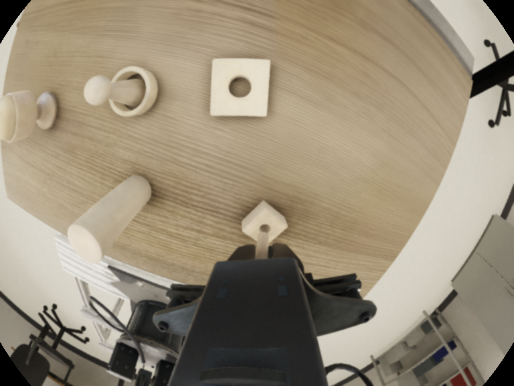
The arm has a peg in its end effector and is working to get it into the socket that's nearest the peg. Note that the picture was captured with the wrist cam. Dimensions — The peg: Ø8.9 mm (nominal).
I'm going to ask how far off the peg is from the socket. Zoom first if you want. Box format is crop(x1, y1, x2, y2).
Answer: crop(210, 170, 310, 270)
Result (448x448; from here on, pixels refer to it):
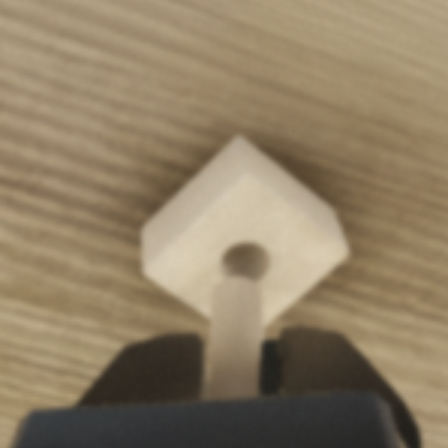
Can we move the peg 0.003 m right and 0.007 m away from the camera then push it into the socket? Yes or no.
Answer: No. Tilt the peg's tail end 5 degrees right, pivoting on its leading end. Then make that move, and push it straight in.
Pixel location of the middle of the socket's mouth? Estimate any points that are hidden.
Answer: [245, 264]
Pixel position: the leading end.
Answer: [236, 294]
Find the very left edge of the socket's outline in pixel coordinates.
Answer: [221, 269]
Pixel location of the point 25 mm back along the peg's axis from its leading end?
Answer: [238, 388]
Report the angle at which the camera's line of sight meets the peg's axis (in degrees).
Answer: 36 degrees
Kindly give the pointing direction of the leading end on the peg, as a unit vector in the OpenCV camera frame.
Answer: [0.01, -0.40, 0.92]
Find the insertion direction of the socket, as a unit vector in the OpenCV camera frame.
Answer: [-0.08, -0.40, 0.92]
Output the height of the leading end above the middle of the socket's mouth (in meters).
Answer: 0.019 m
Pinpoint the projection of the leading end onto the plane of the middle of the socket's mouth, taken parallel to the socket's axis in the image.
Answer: [226, 237]
